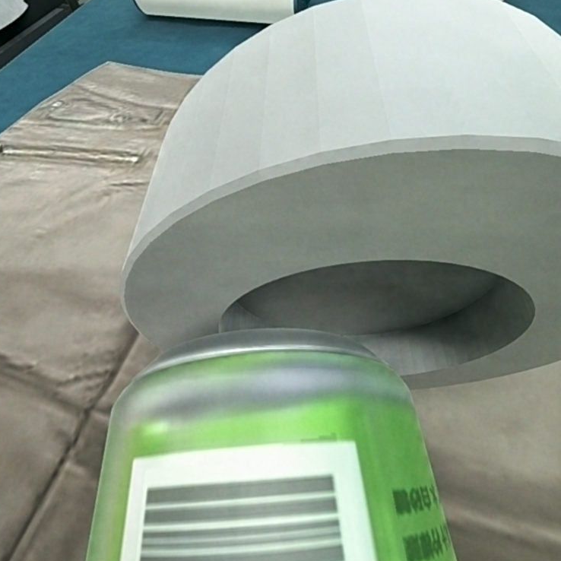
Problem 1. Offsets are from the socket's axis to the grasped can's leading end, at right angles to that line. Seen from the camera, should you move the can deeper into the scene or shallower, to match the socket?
Shallower

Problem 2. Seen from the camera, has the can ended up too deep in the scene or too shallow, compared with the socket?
Too deep

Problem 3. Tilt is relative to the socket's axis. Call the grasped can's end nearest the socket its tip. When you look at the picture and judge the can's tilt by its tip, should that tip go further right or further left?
The tip should go further right.

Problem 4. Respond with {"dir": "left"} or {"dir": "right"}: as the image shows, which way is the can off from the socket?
{"dir": "left"}

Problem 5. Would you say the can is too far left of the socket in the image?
Yes
